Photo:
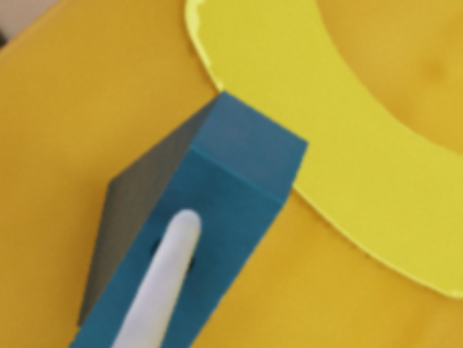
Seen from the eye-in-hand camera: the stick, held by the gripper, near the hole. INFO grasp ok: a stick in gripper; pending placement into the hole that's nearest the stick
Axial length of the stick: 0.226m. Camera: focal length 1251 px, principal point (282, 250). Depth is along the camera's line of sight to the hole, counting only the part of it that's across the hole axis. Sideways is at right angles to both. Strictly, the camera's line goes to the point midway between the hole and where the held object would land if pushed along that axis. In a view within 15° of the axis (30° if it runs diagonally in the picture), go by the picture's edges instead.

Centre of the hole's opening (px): (171, 257)
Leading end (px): (188, 218)
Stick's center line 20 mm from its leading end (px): (165, 275)
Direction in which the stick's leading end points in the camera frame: [0.10, -0.44, 0.89]
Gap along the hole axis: 1.9 mm
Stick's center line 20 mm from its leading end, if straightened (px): (158, 274)
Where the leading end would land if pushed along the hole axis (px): (191, 213)
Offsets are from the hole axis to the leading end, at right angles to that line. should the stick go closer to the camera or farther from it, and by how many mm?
farther from the camera, 8.9 mm
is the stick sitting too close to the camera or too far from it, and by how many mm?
too close to the camera, 8.9 mm
